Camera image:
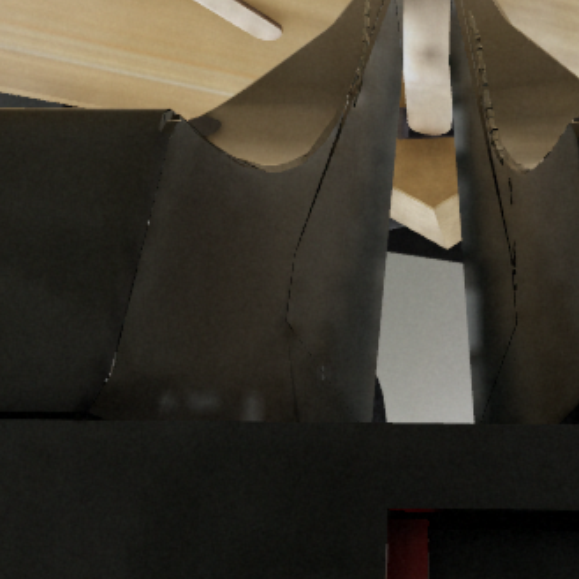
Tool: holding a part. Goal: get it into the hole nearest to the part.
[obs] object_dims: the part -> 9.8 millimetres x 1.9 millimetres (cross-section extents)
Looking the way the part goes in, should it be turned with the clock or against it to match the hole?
Against it

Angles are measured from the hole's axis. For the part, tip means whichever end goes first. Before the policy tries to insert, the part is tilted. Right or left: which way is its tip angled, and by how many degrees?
Left, 6 degrees

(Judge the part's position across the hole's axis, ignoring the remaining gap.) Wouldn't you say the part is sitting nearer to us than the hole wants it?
Yes

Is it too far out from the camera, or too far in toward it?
Too far in toward the camera, 3.4 mm.
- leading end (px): (430, 131)
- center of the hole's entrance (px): (433, 121)
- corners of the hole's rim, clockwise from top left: (402, 109), (464, 106), (465, 134), (401, 137)
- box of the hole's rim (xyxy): [401, 106, 465, 137]
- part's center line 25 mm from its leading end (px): (428, 80)
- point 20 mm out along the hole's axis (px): (422, 84)
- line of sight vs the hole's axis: 25°
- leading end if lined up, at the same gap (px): (432, 116)
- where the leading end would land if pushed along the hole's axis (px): (431, 136)
